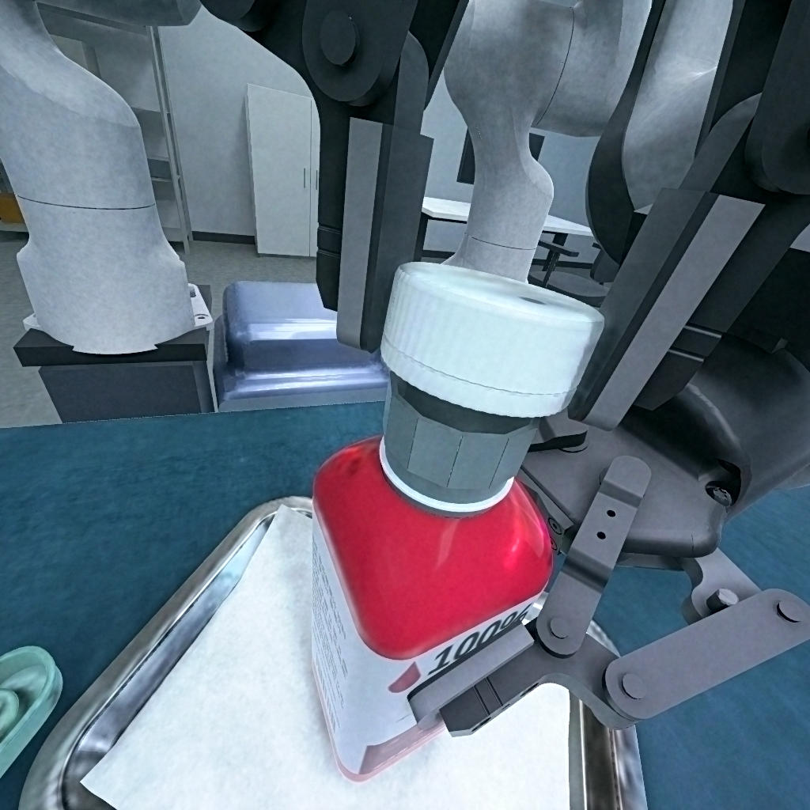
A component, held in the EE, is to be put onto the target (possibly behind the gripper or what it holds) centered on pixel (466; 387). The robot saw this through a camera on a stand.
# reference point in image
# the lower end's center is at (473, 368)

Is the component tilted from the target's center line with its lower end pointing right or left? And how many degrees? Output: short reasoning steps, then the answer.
Lower end at (473, 368)
10 mm back along its center line: (487, 324)
If it were straight, that would be at (486, 325)
The difference has a component of 0.5 px right
At about 4.99 px/mm, that's 0.5 / 4.99 = 0.1 mm
Its rear end leans asin(0.1 / 10) = 1° that way, so its lower end points left
=> Left, 1 degree
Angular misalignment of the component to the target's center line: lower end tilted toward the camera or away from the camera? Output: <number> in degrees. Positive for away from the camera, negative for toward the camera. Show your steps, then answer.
Lower end at (473, 368)
10 mm back along its center line: (487, 324)
If it were straight, that would be at (486, 325)
The difference has a component of 2.3 px away from the camera
At about 1.72 px/mm, that's 2.3 / 1.72 = 1.3 mm
Its rear end leans asin(1.3 / 10) = 7° that way, so its lower end points toward the camera
=> -7
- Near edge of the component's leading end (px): (461, 407)
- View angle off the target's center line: 60 degrees
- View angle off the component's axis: 71 degrees
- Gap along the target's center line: 5.2 mm
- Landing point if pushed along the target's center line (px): (467, 388)
